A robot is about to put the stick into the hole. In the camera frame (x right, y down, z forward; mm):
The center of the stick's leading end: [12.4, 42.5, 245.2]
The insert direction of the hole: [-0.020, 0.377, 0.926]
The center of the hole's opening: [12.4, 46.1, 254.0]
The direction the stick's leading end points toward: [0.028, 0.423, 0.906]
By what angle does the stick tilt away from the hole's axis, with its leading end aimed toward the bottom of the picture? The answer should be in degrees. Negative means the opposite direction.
+3
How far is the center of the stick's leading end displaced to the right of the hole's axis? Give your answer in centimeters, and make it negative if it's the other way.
0.0
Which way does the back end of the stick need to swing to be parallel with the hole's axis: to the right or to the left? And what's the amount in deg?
3 deg right
